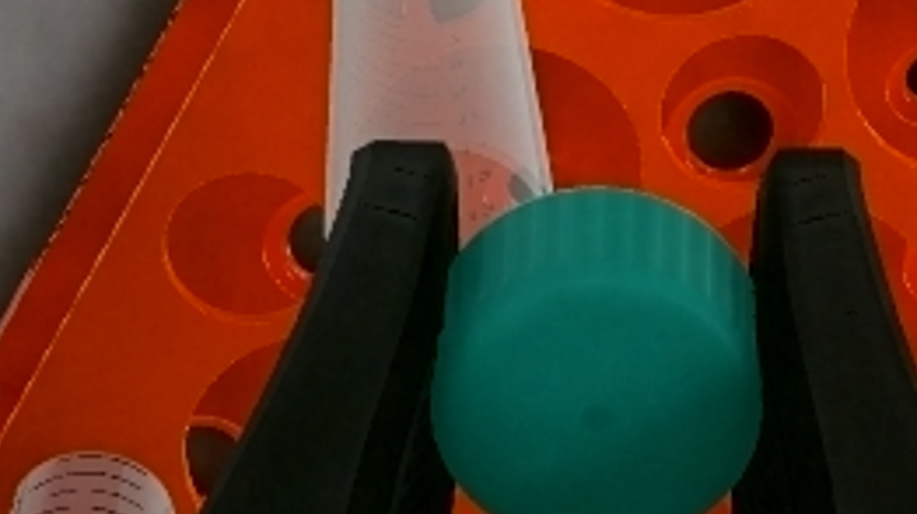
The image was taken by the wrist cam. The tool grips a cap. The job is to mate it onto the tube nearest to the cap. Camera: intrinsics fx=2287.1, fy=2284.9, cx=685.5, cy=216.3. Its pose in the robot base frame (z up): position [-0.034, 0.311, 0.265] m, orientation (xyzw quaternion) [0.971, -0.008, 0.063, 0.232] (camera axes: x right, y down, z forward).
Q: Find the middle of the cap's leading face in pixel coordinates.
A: (597, 334)
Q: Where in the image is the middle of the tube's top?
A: (443, 244)
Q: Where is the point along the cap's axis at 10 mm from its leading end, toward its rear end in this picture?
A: (596, 413)
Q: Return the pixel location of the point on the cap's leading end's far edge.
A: (612, 473)
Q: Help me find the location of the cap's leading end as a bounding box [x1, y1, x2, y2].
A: [433, 185, 761, 473]
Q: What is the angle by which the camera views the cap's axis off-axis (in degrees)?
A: 29°
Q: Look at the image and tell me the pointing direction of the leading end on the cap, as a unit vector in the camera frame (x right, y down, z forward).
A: [-0.03, -0.43, 0.90]
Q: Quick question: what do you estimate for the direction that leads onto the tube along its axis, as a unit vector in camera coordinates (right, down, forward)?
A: [-0.13, -0.45, 0.88]
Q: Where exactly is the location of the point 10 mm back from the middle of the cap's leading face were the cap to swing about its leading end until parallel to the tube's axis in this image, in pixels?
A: (613, 415)
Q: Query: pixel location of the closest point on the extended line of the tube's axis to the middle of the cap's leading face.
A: (452, 373)
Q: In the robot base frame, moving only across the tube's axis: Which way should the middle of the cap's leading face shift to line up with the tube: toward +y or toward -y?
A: -y
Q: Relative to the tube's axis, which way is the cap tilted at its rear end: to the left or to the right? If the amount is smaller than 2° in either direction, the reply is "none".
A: Left
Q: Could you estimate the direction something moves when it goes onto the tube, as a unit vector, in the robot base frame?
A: [0.00, 0.00, -1.00]
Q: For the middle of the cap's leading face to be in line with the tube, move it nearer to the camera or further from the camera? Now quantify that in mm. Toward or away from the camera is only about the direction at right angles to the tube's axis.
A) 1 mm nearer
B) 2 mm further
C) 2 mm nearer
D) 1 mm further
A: B
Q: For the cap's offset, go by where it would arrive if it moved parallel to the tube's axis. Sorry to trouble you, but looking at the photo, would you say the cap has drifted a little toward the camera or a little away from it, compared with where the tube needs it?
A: toward
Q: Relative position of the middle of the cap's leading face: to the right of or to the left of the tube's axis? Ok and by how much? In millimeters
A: Right, 10 mm
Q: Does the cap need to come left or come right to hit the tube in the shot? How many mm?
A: Left, 10 mm
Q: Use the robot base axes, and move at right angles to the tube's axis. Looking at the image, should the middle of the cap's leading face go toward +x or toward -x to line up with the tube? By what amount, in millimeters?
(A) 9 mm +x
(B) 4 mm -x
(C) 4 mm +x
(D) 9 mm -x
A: D
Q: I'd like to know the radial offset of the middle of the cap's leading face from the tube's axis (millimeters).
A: 10 mm
